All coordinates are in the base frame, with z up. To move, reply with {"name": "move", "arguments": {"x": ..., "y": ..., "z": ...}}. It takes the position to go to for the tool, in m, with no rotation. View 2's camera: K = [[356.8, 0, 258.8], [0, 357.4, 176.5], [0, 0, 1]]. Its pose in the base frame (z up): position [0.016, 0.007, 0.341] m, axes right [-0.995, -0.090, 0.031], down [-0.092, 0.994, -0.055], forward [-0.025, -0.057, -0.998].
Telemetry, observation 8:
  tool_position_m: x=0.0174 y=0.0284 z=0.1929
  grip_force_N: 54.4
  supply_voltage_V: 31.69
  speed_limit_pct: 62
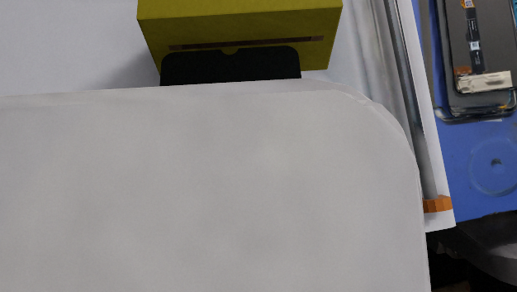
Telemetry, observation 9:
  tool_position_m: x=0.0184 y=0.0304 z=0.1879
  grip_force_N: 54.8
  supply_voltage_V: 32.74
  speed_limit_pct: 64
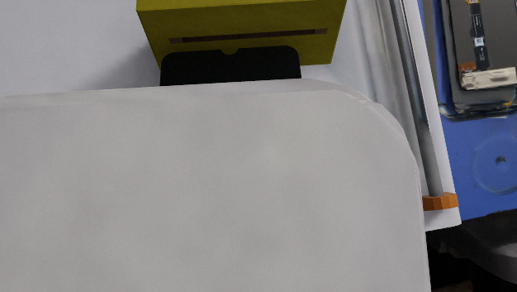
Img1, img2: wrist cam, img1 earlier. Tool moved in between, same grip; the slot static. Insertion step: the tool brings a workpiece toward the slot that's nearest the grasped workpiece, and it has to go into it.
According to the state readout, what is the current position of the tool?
x=0.0184 y=0.0304 z=0.1879
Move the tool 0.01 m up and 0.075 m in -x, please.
{"name": "move", "arguments": {"x": -0.0566, "y": 0.0304, "z": 0.1979}}
